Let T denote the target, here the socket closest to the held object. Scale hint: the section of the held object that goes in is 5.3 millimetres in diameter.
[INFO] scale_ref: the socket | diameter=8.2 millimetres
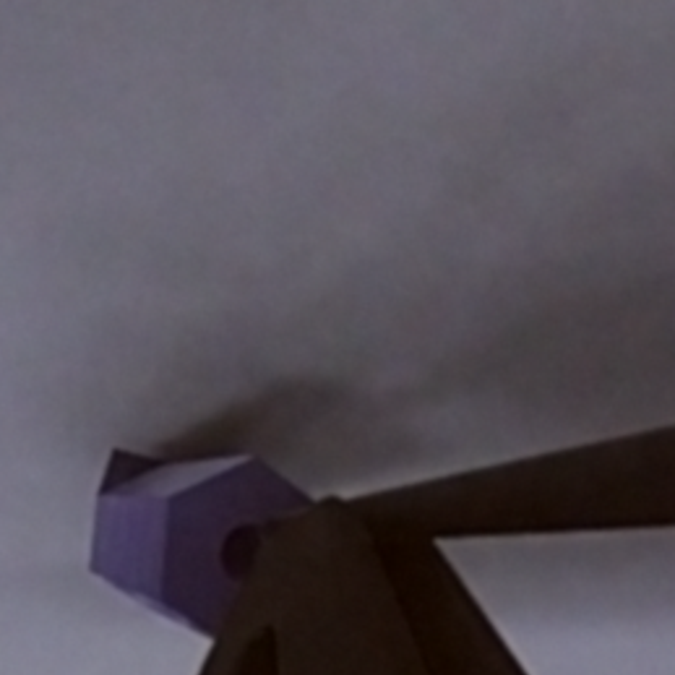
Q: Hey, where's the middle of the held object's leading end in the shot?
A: [270, 531]

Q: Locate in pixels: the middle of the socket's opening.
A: [249, 553]

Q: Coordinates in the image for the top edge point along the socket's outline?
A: [254, 523]

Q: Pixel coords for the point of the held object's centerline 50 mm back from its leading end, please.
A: [515, 497]

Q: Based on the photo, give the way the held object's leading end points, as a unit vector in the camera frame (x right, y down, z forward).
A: [-0.50, 0.12, 0.86]

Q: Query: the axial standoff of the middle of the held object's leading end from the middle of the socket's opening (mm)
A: 0.4 mm

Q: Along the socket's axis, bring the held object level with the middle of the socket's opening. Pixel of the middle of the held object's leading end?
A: [269, 531]

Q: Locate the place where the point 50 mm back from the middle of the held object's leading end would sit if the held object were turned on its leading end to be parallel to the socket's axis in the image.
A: [516, 558]

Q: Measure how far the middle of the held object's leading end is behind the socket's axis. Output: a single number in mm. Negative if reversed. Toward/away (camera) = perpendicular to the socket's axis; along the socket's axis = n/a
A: +2.4

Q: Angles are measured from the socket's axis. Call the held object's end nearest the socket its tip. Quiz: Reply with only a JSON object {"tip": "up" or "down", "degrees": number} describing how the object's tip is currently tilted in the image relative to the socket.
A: {"tip": "down", "degrees": 6}

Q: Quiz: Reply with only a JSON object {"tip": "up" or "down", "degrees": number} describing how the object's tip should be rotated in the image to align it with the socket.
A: {"tip": "up", "degrees": 6}
